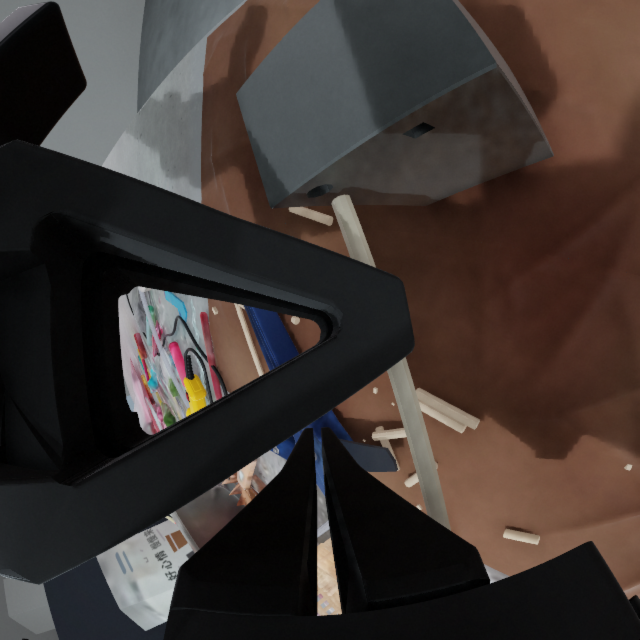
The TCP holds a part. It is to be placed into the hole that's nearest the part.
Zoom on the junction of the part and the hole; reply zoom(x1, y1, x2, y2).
zoom(270, 160, 390, 280)
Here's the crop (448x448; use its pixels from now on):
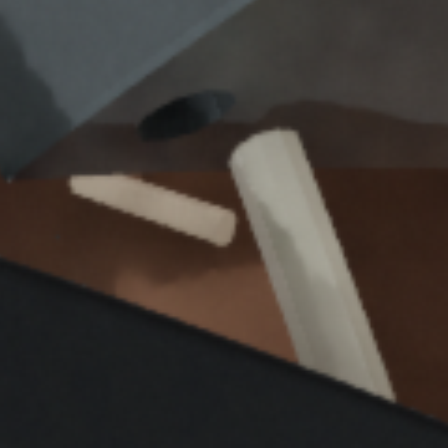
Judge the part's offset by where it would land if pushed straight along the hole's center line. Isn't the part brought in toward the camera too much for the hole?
No
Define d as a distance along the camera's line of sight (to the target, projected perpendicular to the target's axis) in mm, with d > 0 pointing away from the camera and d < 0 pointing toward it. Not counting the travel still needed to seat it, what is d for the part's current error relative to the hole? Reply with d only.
2.2
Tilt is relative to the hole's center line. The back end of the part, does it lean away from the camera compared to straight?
No
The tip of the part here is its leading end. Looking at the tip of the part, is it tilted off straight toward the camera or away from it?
Away
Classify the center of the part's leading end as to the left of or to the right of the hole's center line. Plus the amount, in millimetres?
Right, 3.5 mm
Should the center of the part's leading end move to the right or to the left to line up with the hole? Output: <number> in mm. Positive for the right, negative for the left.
-3.5
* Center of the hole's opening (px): (185, 116)
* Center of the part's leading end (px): (262, 147)
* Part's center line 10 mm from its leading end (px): (320, 306)
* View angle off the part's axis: 66°
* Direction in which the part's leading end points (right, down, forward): [-0.30, -0.95, 0.09]
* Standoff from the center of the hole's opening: 2.5 mm
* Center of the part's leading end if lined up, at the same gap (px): (199, 157)
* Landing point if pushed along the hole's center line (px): (248, 107)
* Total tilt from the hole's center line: 8°
